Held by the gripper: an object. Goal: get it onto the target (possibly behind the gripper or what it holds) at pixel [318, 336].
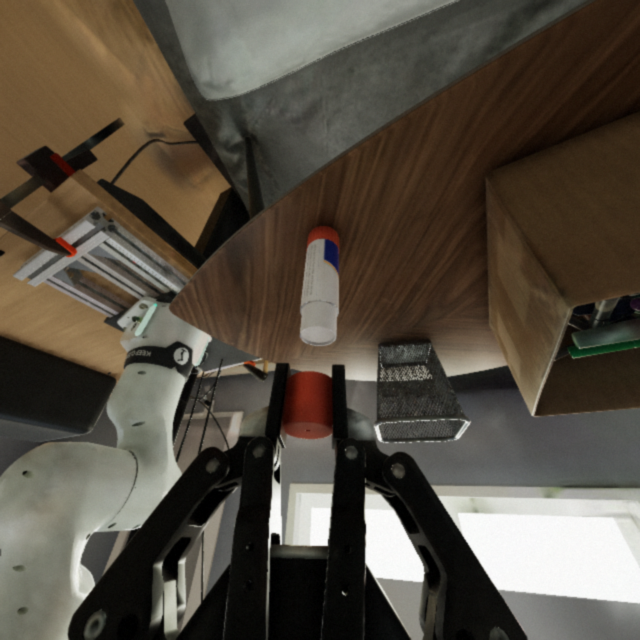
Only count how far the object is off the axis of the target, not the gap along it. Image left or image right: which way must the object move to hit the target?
Image right
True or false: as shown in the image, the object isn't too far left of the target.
False
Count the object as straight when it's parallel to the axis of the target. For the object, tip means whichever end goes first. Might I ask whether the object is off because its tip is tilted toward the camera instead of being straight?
No
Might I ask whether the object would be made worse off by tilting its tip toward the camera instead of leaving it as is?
No
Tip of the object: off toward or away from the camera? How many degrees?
Away, 7°
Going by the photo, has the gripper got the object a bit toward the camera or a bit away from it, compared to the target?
A bit away from the camera, 1.8 mm.
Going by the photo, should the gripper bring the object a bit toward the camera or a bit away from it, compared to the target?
A bit toward the camera, 1.8 mm.
